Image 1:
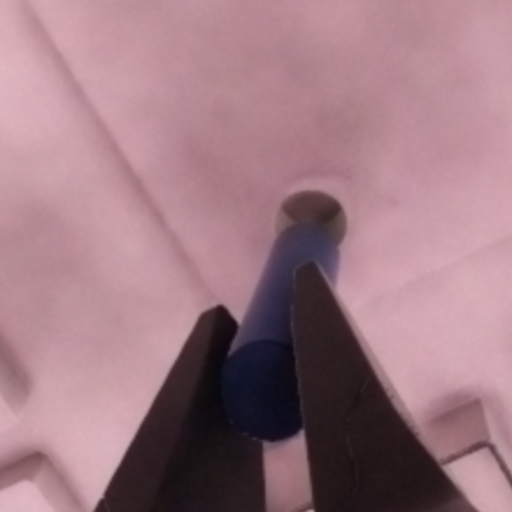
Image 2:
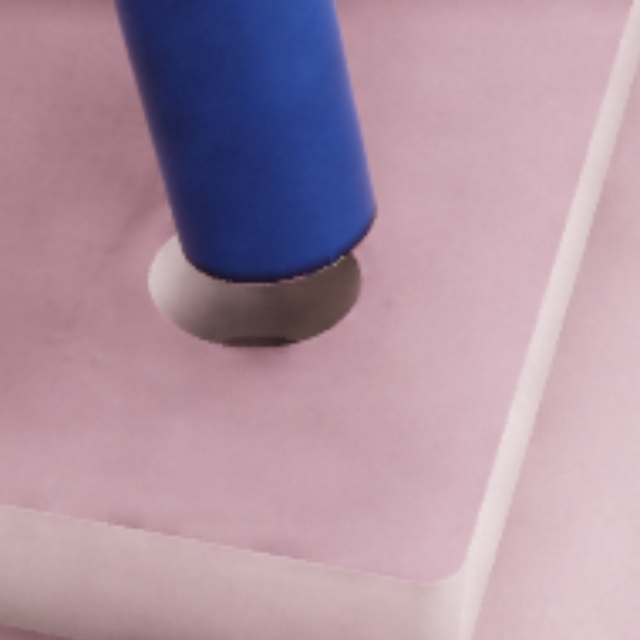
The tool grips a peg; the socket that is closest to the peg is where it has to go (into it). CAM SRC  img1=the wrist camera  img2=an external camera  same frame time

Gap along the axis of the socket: 7.7 mm
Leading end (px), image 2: [279, 227]
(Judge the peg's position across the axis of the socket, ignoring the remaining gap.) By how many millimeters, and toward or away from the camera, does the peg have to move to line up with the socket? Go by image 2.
3.2 mm away from the camera.
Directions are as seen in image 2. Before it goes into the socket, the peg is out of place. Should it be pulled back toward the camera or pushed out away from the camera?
Pushed out
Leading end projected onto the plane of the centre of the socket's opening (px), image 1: [306, 238]
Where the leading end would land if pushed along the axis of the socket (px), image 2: [279, 302]
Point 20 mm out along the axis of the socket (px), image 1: [308, 276]
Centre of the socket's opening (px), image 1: [310, 224]
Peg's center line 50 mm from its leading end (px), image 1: [268, 392]
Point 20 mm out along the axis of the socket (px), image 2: [252, 73]
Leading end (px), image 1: [305, 257]
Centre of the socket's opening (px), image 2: [255, 277]
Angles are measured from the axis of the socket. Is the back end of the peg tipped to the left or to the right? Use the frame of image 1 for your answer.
left
